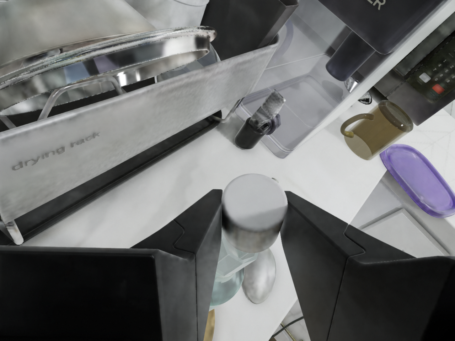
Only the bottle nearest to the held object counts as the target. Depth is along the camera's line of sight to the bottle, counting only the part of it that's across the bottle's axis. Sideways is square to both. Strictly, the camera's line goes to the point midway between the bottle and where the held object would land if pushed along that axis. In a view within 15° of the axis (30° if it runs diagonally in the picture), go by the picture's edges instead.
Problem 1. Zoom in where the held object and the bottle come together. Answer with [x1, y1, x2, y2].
[210, 190, 350, 330]
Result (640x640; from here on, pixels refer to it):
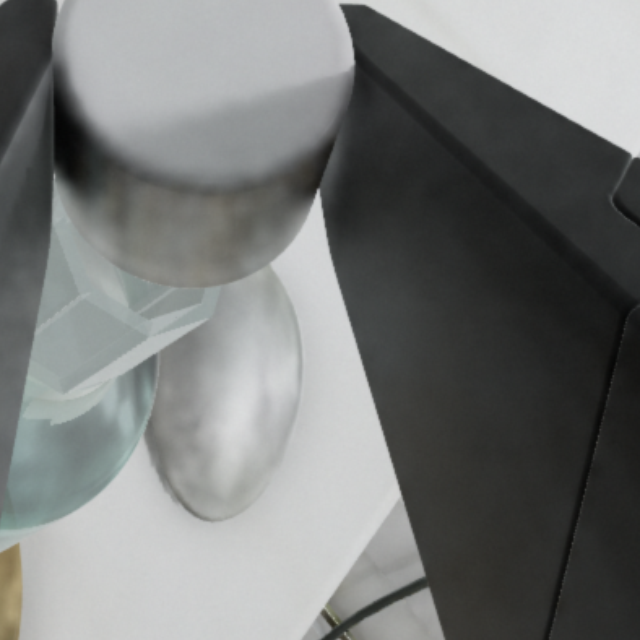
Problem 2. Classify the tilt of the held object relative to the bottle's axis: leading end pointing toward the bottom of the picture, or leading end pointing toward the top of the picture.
Down
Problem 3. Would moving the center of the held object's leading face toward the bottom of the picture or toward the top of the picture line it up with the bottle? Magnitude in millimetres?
2.9 mm down
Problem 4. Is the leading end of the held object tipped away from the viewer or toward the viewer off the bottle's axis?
Away
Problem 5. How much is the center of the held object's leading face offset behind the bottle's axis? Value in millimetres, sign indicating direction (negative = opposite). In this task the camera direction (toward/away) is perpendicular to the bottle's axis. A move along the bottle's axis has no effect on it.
3.5
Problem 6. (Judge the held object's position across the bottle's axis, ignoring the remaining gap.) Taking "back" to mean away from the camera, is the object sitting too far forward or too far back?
too far back
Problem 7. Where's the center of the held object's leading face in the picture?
(184, 159)
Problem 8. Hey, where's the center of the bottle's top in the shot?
(144, 235)
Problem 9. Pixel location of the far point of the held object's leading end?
(268, 75)
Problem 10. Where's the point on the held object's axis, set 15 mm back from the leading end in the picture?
(197, 81)
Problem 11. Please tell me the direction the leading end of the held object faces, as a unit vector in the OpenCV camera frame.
[0.00, 0.57, 0.82]
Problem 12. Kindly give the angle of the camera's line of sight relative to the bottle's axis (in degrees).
36
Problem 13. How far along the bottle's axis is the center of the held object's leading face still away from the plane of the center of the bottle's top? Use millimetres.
6.7 mm
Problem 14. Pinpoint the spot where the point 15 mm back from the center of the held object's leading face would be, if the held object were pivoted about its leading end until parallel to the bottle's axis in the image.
(277, 81)
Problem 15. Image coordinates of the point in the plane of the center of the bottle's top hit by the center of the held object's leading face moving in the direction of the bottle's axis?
(148, 189)
